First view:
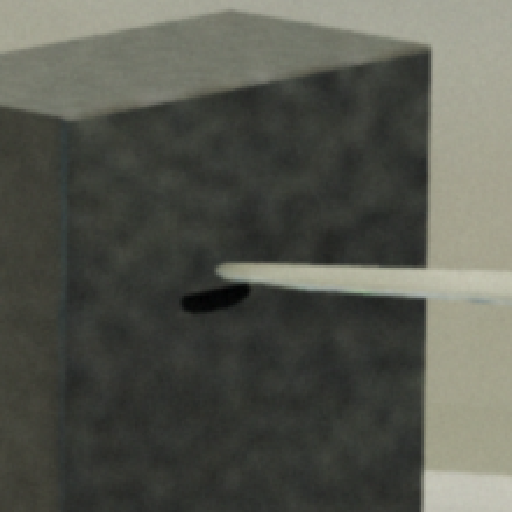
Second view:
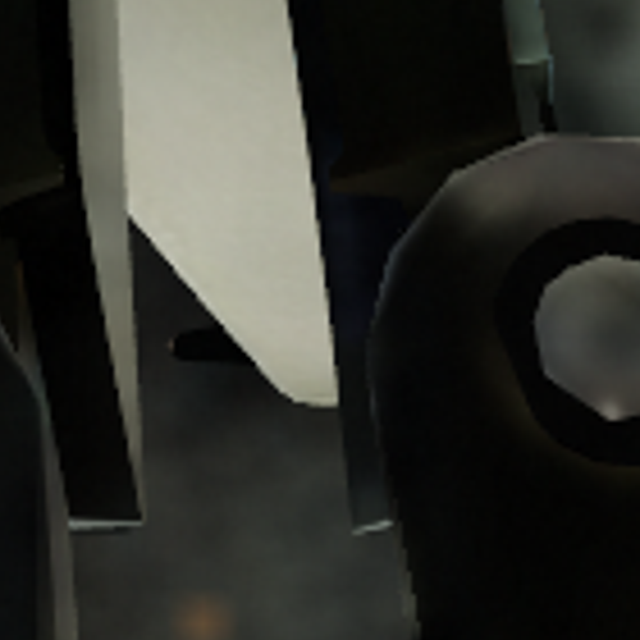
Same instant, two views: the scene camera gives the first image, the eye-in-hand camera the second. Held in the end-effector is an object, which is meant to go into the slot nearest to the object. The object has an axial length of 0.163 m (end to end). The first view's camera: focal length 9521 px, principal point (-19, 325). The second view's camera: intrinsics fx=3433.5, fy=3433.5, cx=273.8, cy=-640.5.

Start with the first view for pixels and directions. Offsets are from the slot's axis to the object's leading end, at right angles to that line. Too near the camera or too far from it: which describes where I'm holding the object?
Too near the camera.
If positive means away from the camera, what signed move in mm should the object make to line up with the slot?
+4.1 mm
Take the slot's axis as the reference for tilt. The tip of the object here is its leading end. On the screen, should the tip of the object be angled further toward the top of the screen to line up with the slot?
Yes
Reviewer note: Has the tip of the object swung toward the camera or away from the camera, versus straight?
The tip has swung 10° toward the camera.
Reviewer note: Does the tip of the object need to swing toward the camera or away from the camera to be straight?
The tip needs to swing 10° away from the camera.
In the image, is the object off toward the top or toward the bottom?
Top
